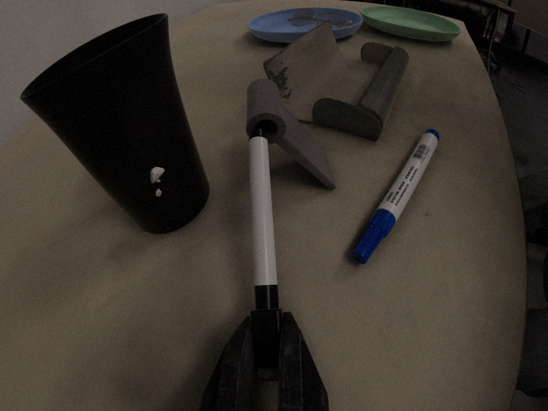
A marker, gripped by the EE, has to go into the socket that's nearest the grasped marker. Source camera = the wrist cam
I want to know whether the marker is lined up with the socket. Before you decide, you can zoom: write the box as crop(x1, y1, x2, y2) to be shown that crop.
crop(200, 100, 300, 200)
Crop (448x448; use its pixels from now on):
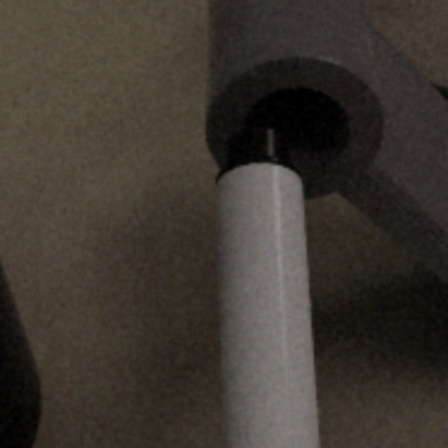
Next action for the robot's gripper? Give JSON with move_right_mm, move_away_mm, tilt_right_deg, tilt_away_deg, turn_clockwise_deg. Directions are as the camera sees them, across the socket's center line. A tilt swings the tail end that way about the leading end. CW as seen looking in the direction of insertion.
{"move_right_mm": 4.3, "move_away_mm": 1.2, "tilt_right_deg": 1, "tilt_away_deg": -21, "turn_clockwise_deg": 0}
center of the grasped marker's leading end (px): x=257, y=144
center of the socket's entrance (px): x=295, y=132
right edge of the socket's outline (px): x=349, y=128
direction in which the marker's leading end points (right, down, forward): [-0.07, -0.95, 0.31]
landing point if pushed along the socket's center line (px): x=256, y=126
